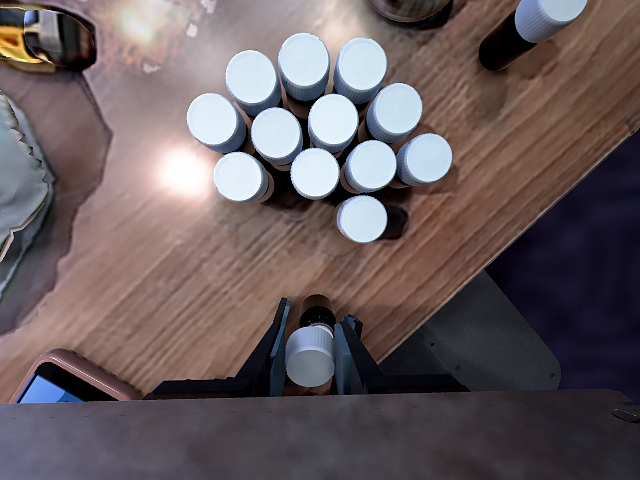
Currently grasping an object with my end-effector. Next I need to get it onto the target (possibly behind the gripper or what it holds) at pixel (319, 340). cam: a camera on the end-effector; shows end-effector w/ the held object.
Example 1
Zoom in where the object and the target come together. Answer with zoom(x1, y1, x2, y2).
zoom(270, 290, 370, 390)
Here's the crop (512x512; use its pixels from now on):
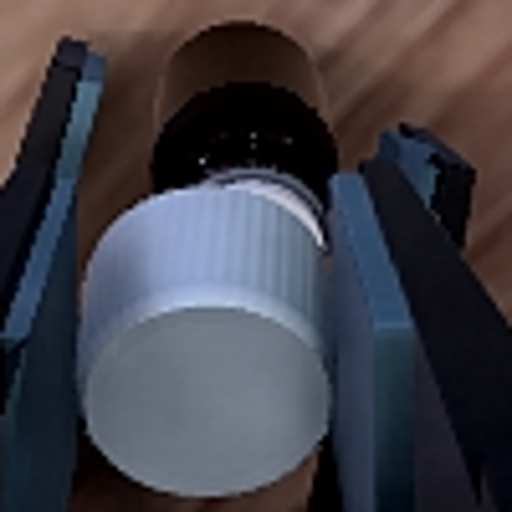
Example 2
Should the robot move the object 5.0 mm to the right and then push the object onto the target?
No. Tilt the object's rear end 13° nearer to the camera, pivoting on its leading end. Then make that move, and push it straight on.
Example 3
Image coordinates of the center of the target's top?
(251, 259)
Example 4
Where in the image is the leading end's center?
(208, 288)
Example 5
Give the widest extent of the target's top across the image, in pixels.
148
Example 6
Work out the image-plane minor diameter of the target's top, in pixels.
138
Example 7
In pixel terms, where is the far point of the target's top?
(254, 329)
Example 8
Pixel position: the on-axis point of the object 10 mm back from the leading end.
(208, 357)
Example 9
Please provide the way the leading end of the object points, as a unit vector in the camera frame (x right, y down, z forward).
[-0.03, -0.34, 0.94]
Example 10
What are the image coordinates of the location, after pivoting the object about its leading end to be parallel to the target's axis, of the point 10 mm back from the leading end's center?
(208, 338)
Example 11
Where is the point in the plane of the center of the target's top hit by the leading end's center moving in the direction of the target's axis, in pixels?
(208, 260)
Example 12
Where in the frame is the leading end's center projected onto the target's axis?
(253, 287)
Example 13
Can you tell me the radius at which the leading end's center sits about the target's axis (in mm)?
5.0
